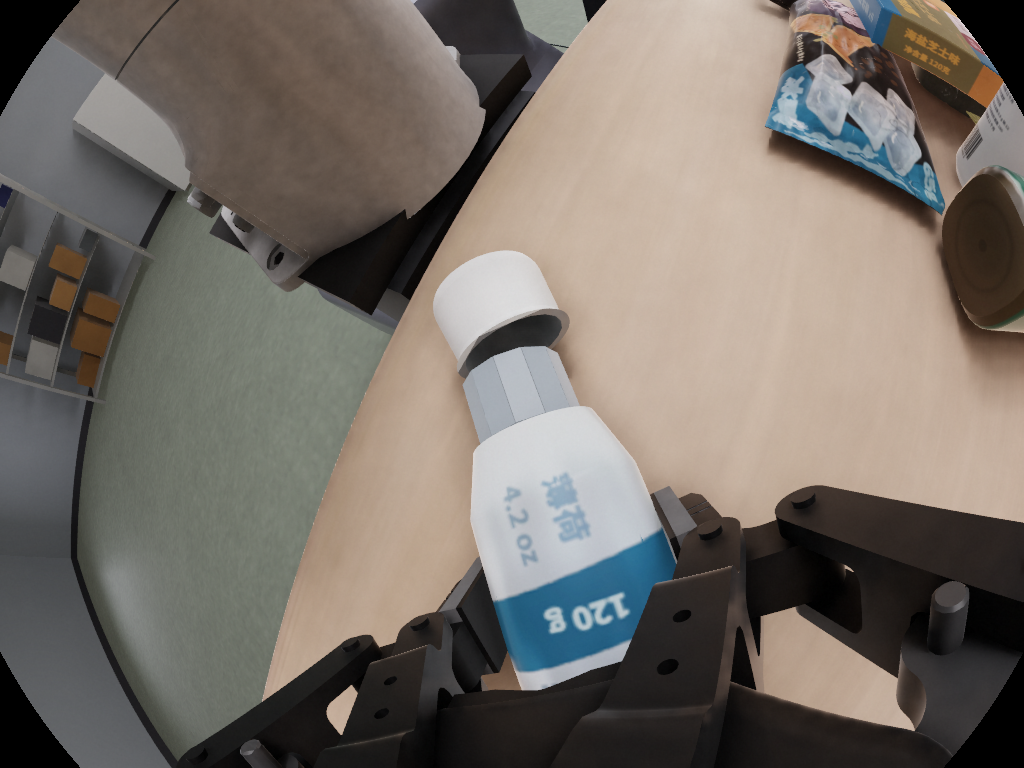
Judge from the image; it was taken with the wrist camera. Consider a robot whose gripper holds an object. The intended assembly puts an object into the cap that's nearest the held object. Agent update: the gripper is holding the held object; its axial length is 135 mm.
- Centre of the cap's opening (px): (514, 347)
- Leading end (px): (511, 373)
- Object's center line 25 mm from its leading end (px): (537, 444)
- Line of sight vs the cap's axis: 67 deg
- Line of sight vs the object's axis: 65 deg
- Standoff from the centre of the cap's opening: 6.5 mm
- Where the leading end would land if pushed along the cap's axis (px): (503, 357)
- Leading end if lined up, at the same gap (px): (523, 364)

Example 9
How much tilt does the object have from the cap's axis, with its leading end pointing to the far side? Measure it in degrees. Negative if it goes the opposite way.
5

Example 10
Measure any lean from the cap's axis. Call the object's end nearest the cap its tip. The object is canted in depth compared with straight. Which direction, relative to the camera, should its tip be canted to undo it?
Toward the camera

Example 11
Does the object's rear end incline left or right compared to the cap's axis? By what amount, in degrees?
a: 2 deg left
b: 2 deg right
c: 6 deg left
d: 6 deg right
c

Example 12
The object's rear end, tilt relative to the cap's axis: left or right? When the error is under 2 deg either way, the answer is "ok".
Left

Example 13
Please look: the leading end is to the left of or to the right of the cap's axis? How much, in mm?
4.8 mm left

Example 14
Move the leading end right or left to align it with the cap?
Right

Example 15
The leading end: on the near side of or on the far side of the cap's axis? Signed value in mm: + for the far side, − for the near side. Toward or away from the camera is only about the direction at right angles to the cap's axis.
3.2

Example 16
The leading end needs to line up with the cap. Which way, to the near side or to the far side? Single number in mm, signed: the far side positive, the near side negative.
-3.2
